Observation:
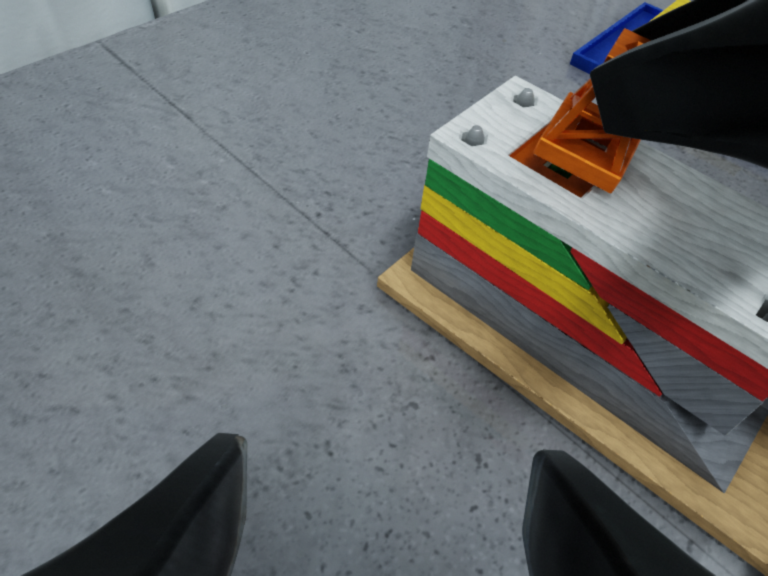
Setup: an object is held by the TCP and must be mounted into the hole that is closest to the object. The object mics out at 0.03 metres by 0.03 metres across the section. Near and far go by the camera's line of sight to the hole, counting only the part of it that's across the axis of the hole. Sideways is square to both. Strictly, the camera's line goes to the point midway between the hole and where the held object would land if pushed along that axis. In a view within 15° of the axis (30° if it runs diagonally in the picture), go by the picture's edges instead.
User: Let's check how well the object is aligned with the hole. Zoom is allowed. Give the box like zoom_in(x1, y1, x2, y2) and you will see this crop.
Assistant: zoom_in(450, 20, 740, 310)
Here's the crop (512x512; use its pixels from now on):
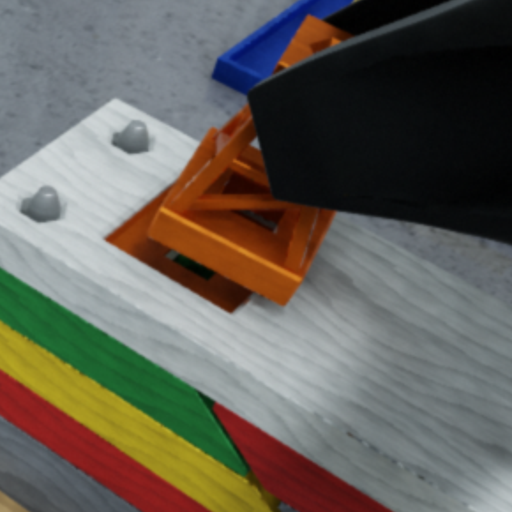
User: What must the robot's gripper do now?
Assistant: Tilt the object's back end 7° left and 3° away from the camera, pivoting on its leading end. Roll it 12° clockwise, as seen from its back end. Shift the object 5.4 mm left and 2.0 mm away from the camera. Then push it straight in.
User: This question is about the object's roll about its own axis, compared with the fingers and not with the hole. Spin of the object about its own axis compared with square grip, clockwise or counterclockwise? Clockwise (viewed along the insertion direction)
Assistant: counterclockwise
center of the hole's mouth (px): (205, 237)
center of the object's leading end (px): (237, 228)
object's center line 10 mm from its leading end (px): (259, 192)
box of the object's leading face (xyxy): [143, 154, 327, 310]
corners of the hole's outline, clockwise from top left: (98, 235), (181, 169), (310, 238), (232, 313)
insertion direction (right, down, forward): [-0.07, 0.62, 0.78]
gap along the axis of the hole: 5.7 mm
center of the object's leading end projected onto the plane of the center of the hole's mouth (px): (228, 250)
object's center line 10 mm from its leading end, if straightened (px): (254, 188)
